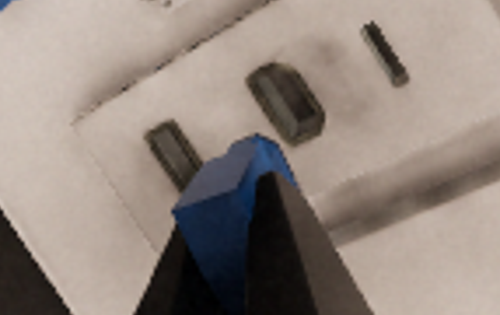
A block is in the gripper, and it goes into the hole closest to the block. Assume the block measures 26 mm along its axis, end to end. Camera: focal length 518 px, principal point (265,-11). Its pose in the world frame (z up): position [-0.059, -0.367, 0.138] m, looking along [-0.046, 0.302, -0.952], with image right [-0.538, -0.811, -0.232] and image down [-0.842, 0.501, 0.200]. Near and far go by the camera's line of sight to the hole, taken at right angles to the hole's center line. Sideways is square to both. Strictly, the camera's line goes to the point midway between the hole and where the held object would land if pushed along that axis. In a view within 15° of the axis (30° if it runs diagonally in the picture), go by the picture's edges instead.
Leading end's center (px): (270,173)
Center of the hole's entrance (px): (288,102)
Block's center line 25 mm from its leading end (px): (233,257)
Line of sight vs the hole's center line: 26 degrees
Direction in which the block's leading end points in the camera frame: [0.24, -0.18, 0.95]
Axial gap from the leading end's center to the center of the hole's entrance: 31 mm
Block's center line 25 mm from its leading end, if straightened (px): (234,261)
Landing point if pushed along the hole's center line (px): (297,108)
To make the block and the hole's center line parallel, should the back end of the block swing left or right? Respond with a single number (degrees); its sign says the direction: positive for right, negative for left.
1
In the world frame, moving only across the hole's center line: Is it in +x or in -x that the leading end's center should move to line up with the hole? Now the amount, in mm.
+x, 2 mm
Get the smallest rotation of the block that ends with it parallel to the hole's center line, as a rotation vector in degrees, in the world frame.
[0, -1, 0]
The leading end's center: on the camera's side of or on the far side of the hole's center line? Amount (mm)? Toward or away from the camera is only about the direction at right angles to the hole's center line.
0 mm
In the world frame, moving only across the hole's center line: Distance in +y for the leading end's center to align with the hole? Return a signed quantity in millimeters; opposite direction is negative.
1
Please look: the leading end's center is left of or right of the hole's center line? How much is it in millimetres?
Right, 3 mm
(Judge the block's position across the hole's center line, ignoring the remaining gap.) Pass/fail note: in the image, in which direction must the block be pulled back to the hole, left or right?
Left
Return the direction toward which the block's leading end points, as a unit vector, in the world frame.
[-0.02, 0.01, -1.00]
